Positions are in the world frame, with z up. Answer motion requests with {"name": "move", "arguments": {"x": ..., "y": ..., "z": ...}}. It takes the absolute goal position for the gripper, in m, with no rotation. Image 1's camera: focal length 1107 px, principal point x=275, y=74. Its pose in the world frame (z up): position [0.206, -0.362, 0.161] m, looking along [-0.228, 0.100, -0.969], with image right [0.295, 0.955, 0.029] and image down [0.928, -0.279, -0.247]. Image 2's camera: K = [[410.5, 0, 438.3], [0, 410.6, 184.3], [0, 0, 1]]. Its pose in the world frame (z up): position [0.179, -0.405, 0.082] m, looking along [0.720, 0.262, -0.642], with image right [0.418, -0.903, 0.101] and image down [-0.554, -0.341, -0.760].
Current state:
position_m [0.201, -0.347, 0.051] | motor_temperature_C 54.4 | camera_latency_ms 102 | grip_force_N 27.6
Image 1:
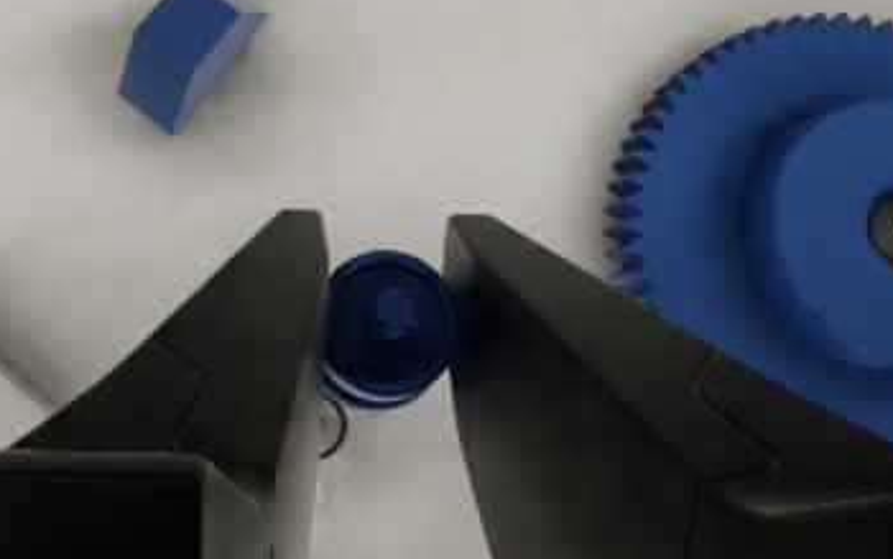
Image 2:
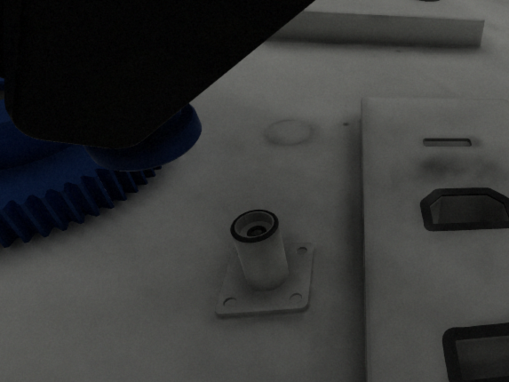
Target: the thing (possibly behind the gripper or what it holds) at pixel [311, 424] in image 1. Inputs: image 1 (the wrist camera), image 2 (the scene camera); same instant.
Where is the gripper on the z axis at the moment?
0.051 m
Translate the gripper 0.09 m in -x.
{"name": "move", "arguments": {"x": 0.111, "y": -0.347, "z": 0.051}}
